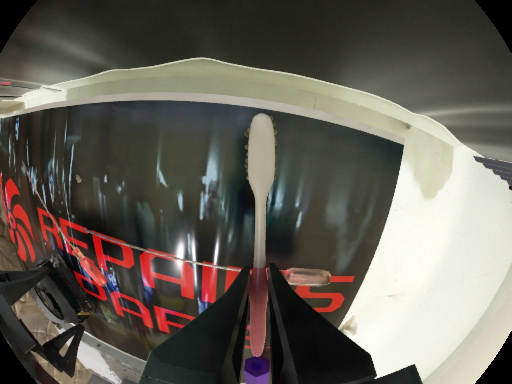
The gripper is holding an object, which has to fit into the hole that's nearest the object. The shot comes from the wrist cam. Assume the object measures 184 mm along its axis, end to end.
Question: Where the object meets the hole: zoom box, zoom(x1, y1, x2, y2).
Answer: zoom(210, 284, 310, 384)
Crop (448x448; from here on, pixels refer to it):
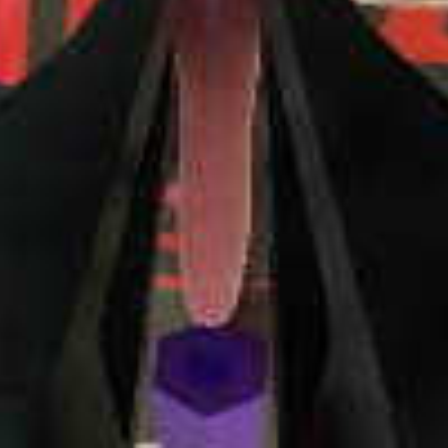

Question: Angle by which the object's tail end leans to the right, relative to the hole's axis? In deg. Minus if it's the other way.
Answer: 1

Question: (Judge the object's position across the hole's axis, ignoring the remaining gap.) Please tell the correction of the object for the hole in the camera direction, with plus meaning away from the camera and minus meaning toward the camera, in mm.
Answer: +4 mm

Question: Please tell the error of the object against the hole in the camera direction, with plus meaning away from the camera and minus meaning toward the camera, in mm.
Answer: -4 mm

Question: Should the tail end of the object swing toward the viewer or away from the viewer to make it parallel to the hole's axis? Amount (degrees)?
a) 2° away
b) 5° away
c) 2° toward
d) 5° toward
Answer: b

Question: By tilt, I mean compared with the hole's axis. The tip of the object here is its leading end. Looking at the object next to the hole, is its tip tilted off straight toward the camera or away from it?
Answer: Its tip is tilted off away from the camera.

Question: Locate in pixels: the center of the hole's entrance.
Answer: (211, 366)

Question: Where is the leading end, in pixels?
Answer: (210, 321)

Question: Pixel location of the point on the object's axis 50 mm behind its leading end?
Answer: (213, 195)

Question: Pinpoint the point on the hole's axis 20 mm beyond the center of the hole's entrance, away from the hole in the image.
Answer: (211, 326)

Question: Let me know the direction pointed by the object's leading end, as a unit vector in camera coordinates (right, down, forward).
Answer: [-0.01, 0.95, 0.31]

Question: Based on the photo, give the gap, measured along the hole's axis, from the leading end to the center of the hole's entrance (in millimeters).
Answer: 29 mm

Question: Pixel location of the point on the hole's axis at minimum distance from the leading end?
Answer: (211, 307)

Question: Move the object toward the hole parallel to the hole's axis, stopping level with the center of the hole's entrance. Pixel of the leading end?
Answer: (211, 379)
